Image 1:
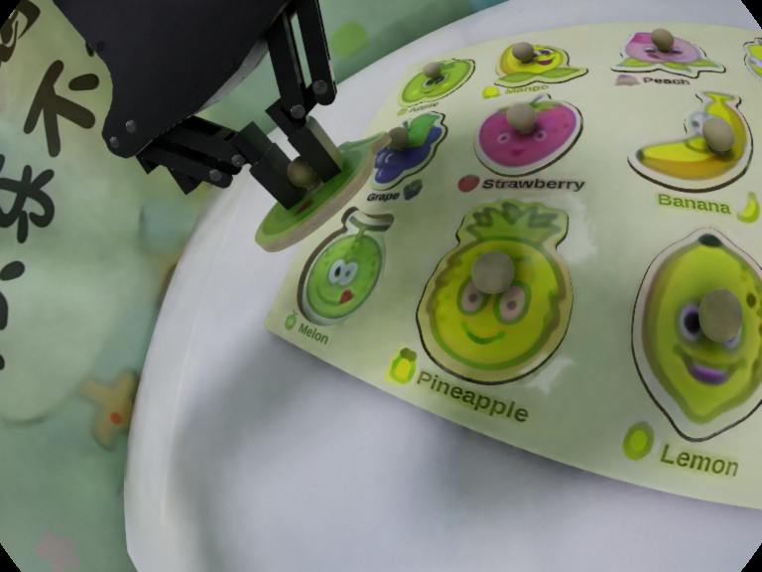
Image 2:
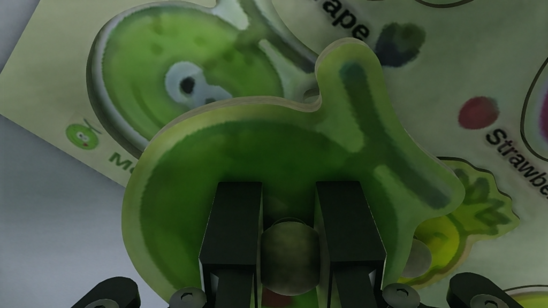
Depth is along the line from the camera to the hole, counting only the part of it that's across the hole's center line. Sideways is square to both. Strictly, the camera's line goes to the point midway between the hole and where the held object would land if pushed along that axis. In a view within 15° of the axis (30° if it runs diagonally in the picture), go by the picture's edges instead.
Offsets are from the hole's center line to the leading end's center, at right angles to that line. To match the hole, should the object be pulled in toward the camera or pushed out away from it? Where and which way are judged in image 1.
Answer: Pushed out
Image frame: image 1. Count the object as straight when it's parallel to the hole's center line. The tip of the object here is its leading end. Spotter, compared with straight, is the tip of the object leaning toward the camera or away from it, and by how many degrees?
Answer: Toward the camera, 9°
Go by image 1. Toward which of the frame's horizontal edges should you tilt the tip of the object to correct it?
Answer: Toward the top edge
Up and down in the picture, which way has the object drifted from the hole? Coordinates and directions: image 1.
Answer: Up
